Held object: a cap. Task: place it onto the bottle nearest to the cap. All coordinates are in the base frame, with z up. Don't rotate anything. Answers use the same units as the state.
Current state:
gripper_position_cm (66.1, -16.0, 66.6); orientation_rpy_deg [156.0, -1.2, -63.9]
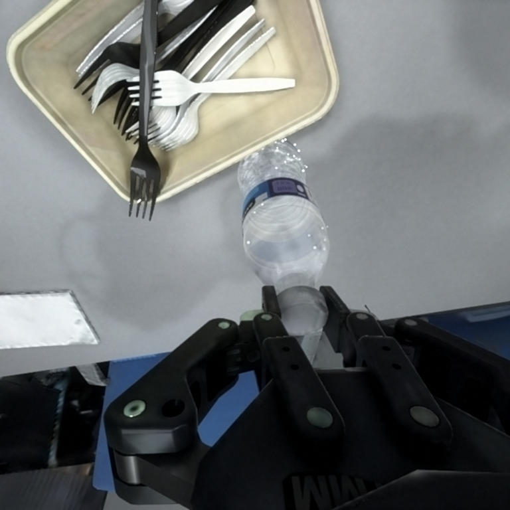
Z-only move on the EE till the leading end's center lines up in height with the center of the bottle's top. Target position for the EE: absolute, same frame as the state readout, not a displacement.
(66.1, -16.0, 66.1)
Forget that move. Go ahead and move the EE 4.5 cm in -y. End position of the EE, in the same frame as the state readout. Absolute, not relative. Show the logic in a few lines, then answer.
Now at (66.1, -16.0, 66.6)
Move by (0.0, -4.5, 0.0)
x: 66.1 + 0.0 = 66.1
y: -16.0 - 4.5 = -20.5
z: 66.6 + 0.0 = 66.6
So: (66.1, -20.5, 66.6)
